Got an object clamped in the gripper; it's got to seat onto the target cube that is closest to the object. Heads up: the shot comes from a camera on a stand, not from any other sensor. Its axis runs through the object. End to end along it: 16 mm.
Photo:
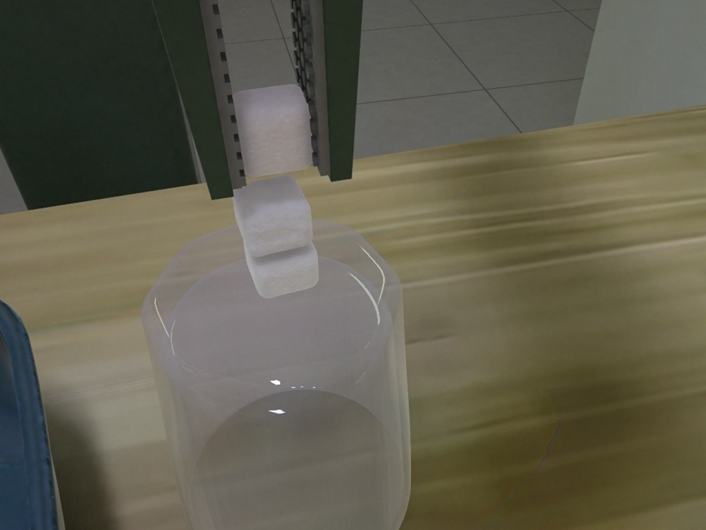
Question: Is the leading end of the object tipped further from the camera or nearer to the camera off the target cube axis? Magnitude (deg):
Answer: Further, 1°

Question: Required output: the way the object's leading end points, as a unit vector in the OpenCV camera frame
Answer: [0.01, 0.74, 0.67]

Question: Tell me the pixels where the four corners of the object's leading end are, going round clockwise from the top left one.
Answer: (238, 153), (304, 144), (315, 172), (244, 183)

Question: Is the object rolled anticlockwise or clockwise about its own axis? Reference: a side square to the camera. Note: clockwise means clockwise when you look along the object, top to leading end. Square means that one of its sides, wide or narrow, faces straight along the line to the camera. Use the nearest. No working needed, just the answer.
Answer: Anticlockwise

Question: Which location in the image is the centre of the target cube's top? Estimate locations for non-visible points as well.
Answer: (269, 193)

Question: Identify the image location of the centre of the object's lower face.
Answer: (275, 162)

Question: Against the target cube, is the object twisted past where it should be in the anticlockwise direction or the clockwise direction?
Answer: clockwise

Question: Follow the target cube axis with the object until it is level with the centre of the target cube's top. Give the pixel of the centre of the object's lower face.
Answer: (278, 190)

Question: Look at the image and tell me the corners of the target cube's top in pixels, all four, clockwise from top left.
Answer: (231, 182), (291, 170), (309, 204), (245, 218)

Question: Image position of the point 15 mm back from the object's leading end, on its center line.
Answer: (268, 102)

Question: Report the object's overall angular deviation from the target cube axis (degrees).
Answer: 1°
